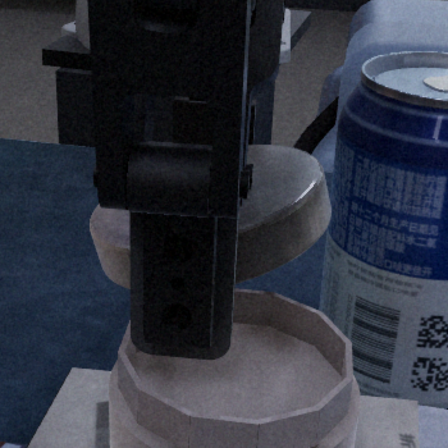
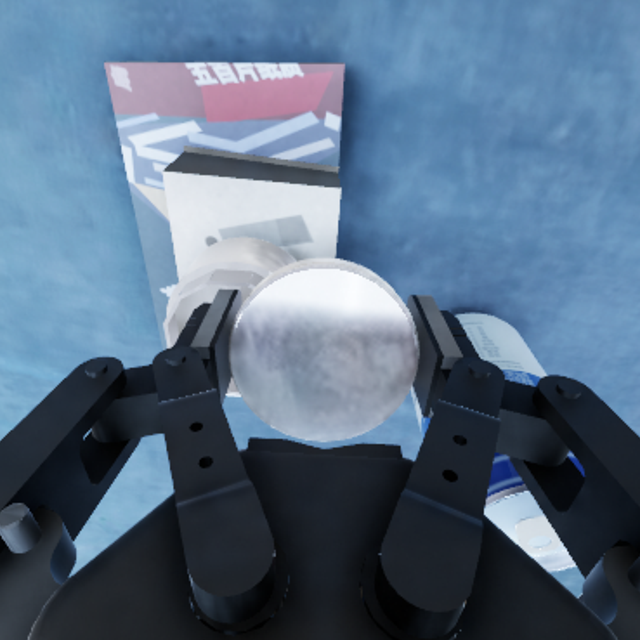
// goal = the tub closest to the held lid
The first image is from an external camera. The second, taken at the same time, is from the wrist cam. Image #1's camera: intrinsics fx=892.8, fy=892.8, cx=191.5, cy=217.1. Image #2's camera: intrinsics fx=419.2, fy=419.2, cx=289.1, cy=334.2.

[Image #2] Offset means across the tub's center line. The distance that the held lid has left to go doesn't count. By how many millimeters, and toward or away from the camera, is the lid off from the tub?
13.8 mm toward the camera.
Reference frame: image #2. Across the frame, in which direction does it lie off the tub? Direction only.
right
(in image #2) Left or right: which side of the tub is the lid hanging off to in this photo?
right
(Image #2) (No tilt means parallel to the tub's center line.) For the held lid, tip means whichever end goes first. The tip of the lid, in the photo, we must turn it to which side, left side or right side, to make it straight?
left
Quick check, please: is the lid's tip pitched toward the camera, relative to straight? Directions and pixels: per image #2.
No
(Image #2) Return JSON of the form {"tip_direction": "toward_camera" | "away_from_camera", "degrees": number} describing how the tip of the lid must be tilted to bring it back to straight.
{"tip_direction": "toward_camera", "degrees": 15.5}
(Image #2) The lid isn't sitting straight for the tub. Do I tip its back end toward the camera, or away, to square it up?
Away
